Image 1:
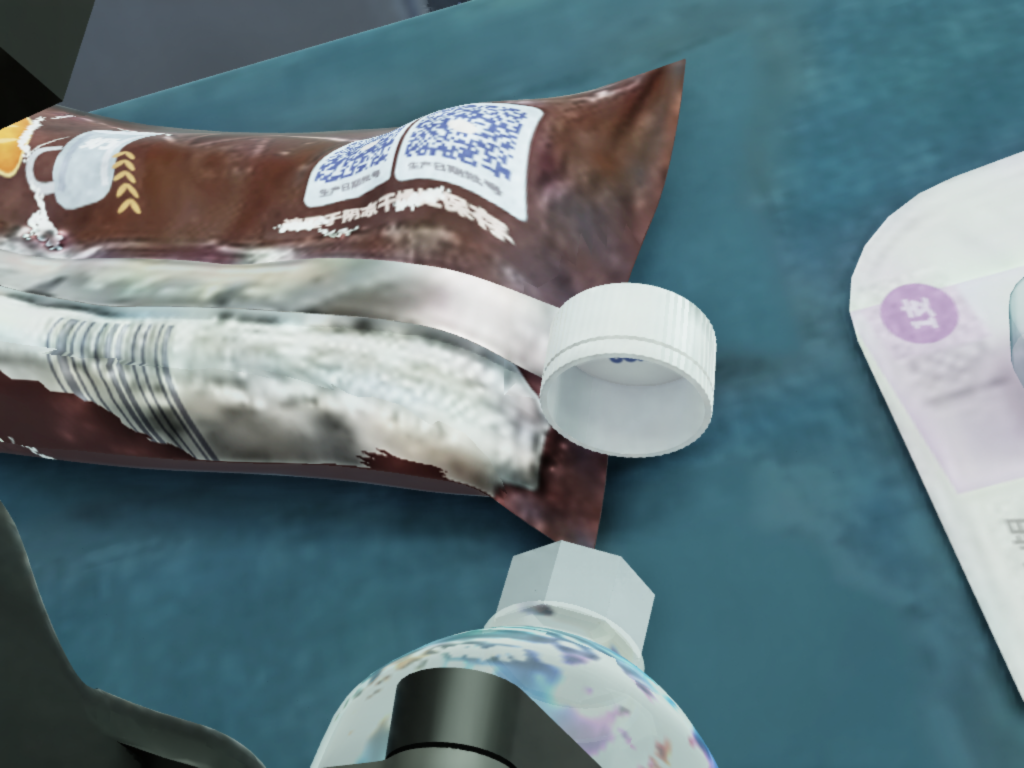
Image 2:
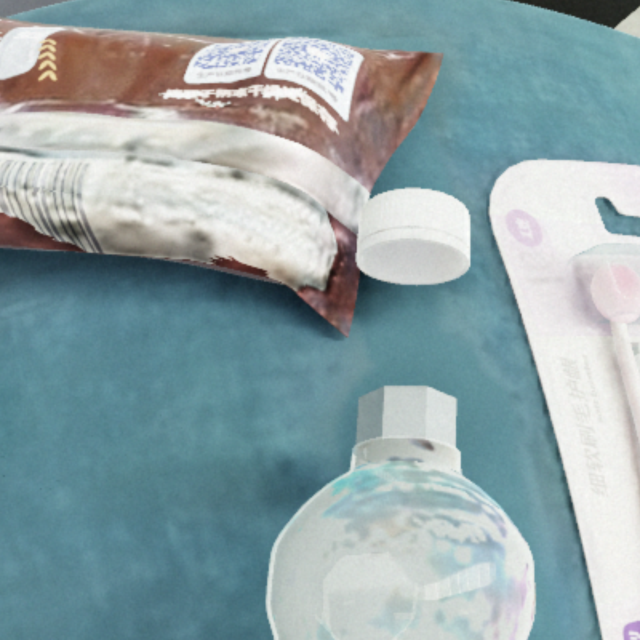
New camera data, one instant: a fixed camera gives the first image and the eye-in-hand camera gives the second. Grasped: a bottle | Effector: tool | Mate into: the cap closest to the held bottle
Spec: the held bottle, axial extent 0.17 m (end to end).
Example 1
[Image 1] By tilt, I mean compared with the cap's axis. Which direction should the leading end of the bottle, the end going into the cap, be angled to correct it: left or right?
left
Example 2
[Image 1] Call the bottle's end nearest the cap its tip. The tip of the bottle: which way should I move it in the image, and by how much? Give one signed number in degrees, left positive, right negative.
6.3°
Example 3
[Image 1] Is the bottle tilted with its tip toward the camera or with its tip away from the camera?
It's tilted 7.8° with its tip away from the camera.
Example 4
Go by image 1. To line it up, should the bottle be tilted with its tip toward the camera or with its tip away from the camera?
Tilt it 7.8° with its tip toward the camera.
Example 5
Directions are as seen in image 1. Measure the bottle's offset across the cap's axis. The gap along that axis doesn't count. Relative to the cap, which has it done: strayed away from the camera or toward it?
toward
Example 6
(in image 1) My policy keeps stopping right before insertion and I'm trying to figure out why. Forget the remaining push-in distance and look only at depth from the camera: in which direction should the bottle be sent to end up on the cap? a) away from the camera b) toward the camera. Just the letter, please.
a
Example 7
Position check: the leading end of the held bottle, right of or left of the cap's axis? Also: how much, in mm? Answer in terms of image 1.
Left, 4.1 mm
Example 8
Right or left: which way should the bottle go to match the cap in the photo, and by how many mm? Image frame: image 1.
Right, 4.1 mm
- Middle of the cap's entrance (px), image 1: [625, 407]
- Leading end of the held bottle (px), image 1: [578, 593]
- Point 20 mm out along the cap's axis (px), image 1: [615, 501]
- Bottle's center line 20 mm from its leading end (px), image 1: [552, 692]
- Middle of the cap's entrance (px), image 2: [413, 263]
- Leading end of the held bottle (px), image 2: [408, 405]
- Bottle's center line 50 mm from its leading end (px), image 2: [400, 607]
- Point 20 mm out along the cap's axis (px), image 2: [410, 329]
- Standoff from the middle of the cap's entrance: 42.6 mm
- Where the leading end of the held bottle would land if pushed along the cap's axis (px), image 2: [413, 252]
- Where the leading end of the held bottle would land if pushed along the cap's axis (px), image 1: [604, 384]
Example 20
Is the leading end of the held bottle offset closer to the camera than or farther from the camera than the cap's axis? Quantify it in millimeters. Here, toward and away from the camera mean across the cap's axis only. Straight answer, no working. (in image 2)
Closer, 7.1 mm
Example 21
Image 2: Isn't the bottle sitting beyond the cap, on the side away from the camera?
No
